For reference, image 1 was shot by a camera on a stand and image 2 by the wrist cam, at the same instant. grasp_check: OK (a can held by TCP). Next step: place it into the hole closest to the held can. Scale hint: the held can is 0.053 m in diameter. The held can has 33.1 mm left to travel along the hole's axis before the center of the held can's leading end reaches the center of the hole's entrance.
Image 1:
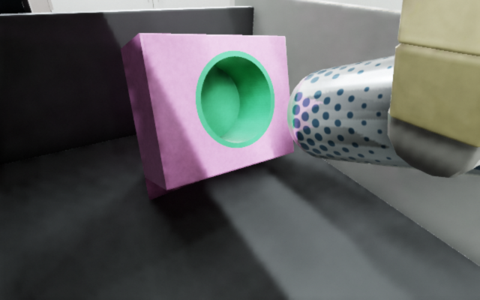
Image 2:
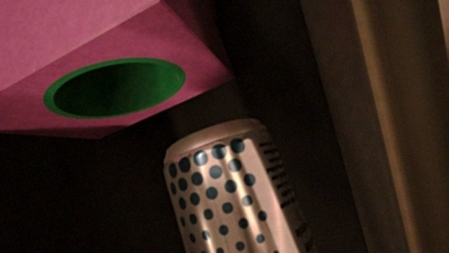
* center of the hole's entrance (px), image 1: (239, 100)
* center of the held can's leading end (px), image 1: (312, 115)
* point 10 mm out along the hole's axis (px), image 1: (248, 99)
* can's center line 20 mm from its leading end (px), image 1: (339, 114)
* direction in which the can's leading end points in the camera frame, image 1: [-0.58, -0.07, 0.81]
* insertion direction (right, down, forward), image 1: [-0.57, -0.10, 0.81]
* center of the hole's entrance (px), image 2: (122, 93)
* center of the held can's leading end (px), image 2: (213, 136)
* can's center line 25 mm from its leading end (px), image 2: (230, 187)
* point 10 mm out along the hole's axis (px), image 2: (127, 112)
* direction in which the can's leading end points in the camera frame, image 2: [-0.32, -0.92, 0.21]
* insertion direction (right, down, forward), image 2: [-0.32, -0.93, 0.19]
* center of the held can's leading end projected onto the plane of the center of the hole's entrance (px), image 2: (192, 74)
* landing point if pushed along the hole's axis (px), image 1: (276, 115)

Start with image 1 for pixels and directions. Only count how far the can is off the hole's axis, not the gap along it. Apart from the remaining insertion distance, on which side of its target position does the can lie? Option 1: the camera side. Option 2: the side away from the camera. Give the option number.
2

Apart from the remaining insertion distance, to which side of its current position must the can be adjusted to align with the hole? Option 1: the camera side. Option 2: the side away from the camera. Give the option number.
1

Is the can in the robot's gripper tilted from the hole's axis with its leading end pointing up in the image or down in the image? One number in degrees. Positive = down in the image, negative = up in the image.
+1
